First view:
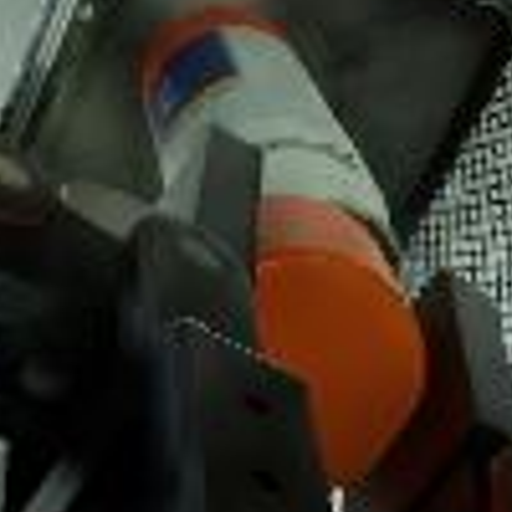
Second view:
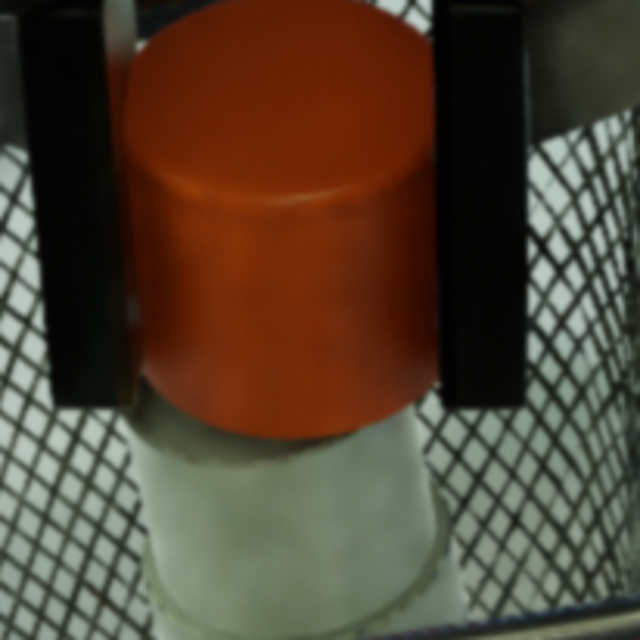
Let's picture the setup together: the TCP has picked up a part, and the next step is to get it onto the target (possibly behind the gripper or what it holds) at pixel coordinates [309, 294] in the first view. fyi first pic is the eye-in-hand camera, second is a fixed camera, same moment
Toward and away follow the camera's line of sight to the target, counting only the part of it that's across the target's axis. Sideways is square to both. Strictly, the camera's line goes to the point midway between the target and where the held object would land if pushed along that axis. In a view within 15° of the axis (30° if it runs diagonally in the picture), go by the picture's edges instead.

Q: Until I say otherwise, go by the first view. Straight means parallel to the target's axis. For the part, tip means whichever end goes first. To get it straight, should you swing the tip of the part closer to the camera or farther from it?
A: closer

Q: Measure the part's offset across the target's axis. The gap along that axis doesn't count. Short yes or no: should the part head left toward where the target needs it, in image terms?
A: No

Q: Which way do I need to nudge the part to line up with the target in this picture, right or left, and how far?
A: Right, 4.2 mm
